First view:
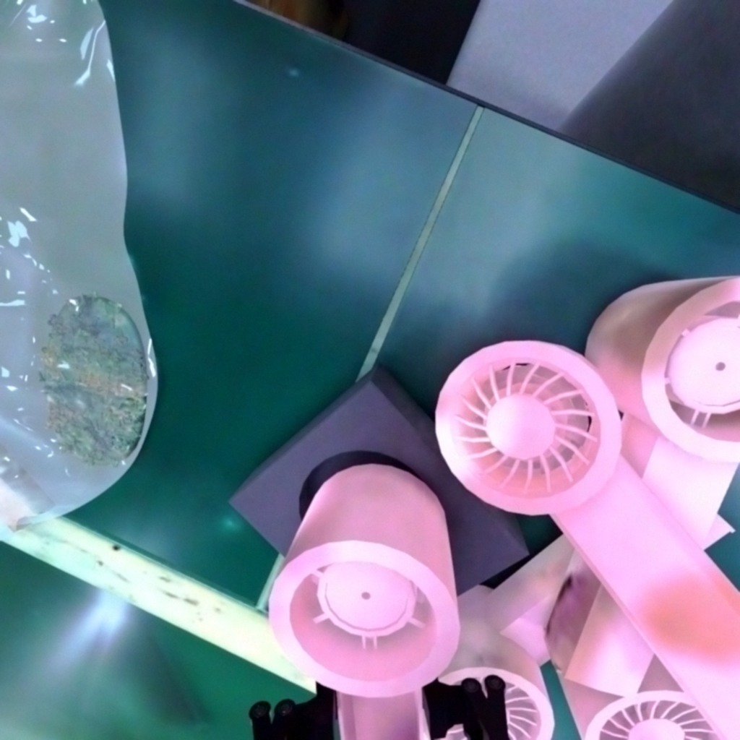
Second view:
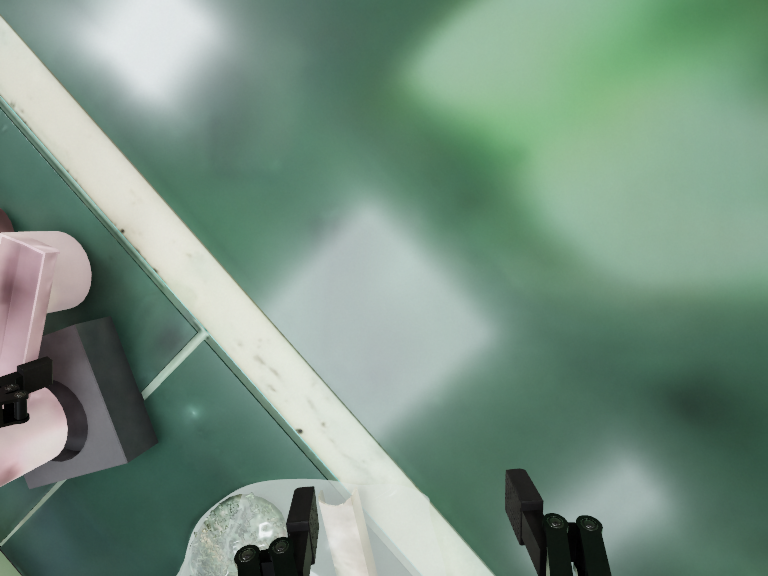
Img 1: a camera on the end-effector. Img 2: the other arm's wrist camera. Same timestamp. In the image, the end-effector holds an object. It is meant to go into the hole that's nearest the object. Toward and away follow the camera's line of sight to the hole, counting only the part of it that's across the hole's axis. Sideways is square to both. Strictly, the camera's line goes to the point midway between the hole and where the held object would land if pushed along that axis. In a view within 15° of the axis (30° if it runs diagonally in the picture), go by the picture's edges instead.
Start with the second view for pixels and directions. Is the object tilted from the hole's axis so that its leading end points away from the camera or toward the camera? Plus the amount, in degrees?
Toward, 1 degree
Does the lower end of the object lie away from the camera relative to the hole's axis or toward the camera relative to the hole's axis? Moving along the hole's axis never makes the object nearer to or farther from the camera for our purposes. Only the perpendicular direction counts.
Away
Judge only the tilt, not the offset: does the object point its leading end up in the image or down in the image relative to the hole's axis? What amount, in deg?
Down, 1 degree
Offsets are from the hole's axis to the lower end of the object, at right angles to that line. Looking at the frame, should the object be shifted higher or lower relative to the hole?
Lower
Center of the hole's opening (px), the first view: [365, 513]
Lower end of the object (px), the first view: [376, 526]
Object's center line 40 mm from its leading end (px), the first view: [364, 602]
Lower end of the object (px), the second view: [33, 421]
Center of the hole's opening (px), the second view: [51, 420]
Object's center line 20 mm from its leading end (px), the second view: [3, 433]
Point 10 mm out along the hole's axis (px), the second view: [38, 426]
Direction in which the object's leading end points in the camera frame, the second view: [0.23, -0.12, 0.97]
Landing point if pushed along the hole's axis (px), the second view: [44, 416]
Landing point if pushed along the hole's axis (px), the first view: [379, 514]
